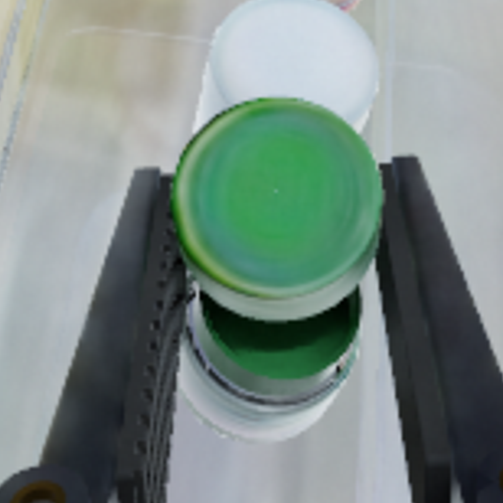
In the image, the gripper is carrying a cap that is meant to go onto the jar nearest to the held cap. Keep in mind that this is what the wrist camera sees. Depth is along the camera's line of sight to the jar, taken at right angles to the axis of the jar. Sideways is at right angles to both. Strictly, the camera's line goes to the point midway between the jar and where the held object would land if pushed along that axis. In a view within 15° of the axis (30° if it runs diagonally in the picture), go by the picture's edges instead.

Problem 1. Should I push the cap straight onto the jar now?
No. Tilt the cap's top 9.0° right and 8.9° to the far side, pivoting on its bottom. Shift the cap 5 mm right and 6 mm to the near side. Then guide it straight on.
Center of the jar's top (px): (281, 295)
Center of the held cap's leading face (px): (278, 217)
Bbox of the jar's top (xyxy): [199, 218, 360, 379]
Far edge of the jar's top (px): (309, 225)
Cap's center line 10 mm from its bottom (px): (276, 195)
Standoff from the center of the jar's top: 14 mm
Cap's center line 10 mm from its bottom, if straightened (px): (289, 190)
